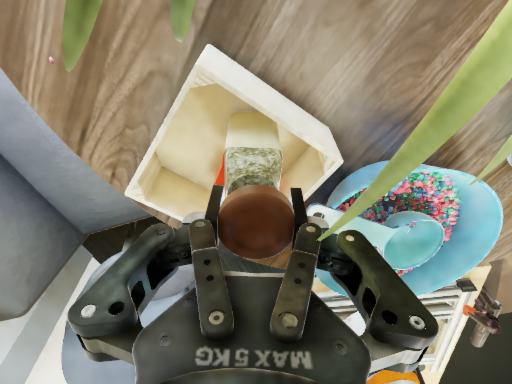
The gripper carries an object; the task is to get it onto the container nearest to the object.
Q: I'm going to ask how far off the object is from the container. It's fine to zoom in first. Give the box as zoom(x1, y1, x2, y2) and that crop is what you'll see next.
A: zoom(200, 110, 360, 270)
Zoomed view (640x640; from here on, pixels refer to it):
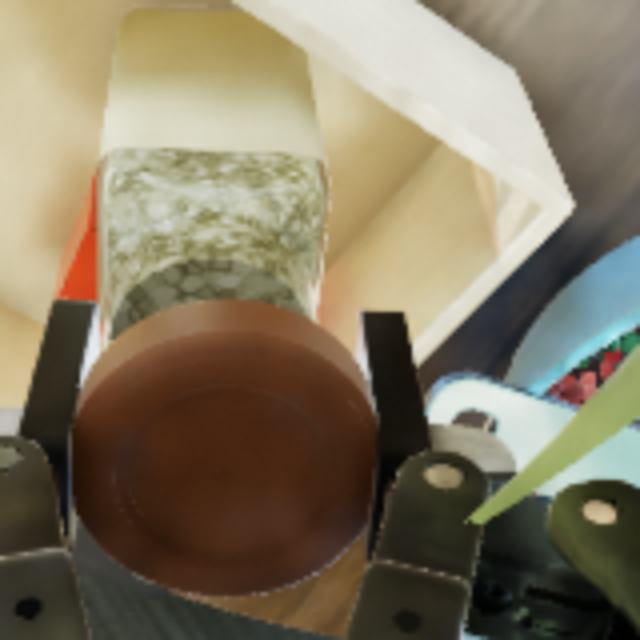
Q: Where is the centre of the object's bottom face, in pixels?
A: [224, 431]
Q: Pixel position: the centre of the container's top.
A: [210, 347]
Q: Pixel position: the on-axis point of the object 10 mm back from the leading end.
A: [225, 471]
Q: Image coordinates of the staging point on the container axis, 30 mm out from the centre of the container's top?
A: [209, 470]
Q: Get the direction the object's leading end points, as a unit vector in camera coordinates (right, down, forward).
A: [0.00, -0.48, 0.88]
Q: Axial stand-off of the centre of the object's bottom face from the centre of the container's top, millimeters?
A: 28 mm
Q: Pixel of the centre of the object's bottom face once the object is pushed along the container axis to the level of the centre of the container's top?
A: [224, 320]
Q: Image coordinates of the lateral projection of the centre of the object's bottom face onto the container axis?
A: [209, 460]
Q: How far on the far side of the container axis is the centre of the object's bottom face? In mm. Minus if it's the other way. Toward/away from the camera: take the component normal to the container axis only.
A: -6
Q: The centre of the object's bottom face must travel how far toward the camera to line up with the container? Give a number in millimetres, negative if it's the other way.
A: -6
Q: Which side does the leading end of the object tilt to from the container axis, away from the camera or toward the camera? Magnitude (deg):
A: Away, 8.1 deg
